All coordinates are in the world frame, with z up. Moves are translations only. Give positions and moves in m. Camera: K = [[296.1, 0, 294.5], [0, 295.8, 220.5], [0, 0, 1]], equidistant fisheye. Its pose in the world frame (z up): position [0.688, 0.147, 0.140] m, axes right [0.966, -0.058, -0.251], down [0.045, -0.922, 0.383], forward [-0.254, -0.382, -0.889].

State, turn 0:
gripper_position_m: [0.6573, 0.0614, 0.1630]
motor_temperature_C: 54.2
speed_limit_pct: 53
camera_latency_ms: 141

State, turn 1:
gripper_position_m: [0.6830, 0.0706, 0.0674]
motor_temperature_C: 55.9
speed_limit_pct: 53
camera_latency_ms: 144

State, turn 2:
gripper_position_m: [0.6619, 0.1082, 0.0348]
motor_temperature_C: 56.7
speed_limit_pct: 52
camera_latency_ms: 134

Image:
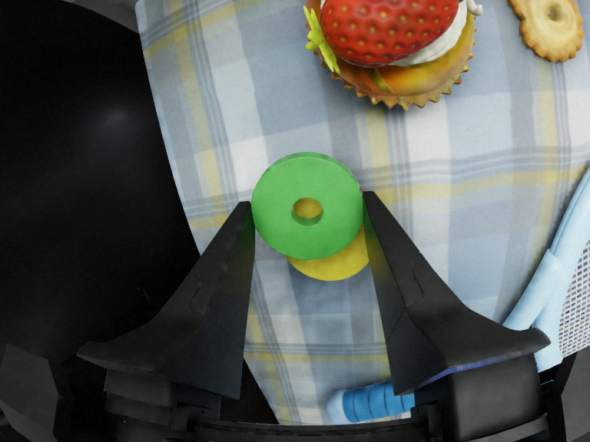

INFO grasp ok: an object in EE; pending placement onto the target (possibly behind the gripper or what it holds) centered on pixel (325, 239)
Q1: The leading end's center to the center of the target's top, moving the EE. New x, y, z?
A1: [0.6681, 0.0904, 0.0302]
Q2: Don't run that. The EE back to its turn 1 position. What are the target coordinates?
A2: [0.6830, 0.0706, 0.0674]
